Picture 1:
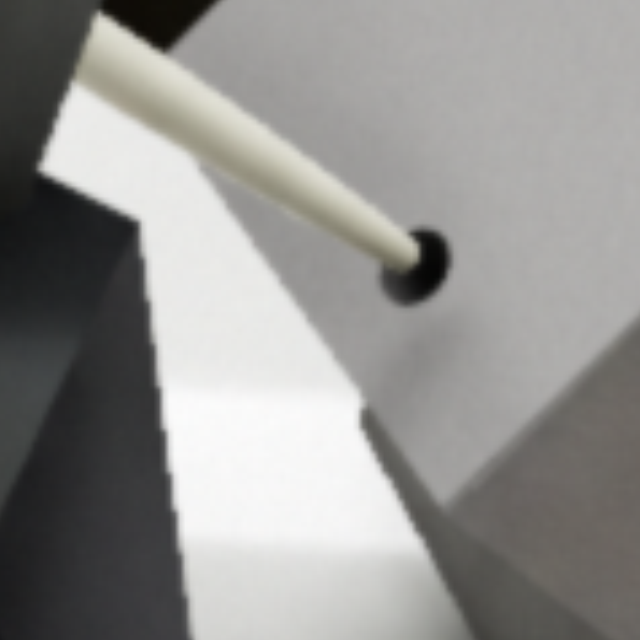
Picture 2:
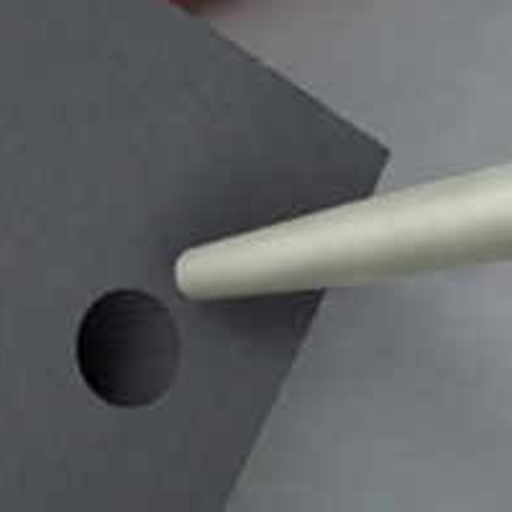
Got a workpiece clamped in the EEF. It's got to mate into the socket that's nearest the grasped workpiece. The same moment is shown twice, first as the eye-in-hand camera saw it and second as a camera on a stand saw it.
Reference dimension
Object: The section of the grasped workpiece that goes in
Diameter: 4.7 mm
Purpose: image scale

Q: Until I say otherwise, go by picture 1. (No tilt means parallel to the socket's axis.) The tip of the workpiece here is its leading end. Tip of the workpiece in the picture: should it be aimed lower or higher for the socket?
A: lower
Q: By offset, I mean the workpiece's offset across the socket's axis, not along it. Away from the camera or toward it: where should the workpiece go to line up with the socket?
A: Away from it
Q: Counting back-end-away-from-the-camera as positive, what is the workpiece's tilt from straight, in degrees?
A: -5.8 degrees
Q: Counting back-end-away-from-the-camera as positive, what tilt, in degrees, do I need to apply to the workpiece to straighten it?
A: 5.8 degrees
